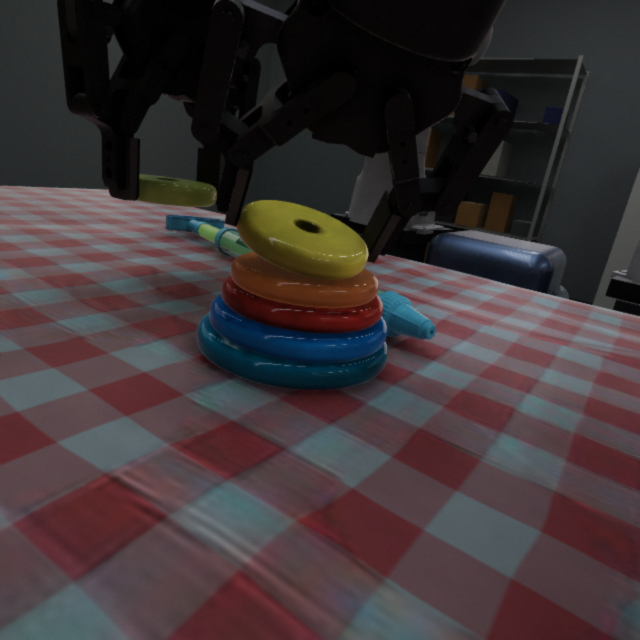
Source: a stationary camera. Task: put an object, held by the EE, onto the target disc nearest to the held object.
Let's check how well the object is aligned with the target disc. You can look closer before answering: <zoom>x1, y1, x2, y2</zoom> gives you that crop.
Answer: <zoom>160, 150, 450, 440</zoom>
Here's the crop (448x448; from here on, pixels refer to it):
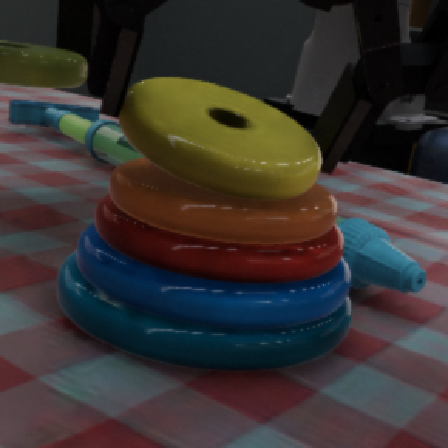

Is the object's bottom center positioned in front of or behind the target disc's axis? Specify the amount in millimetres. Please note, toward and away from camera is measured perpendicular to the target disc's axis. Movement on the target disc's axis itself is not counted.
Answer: Unclear from this view: probably between 8.0 mm in front and 4.0 mm behind. A closer look or another angle would help.

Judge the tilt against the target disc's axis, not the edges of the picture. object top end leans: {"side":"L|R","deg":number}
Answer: {"side":"R","deg":11}

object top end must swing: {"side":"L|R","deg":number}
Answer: {"side":"L","deg":11}

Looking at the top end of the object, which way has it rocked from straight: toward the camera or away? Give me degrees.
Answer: Toward the camera, 12°

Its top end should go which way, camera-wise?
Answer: Away from the camera.

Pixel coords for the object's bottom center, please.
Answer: (216, 151)

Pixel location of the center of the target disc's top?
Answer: (226, 179)

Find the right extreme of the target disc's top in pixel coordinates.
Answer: (334, 194)

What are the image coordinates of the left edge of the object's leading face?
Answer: (121, 121)

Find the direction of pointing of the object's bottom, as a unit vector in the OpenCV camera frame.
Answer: [-0.32, 0.81, 0.49]

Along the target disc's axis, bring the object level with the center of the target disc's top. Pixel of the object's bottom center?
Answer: (213, 180)

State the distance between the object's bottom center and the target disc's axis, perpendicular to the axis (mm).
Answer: 7.3 mm
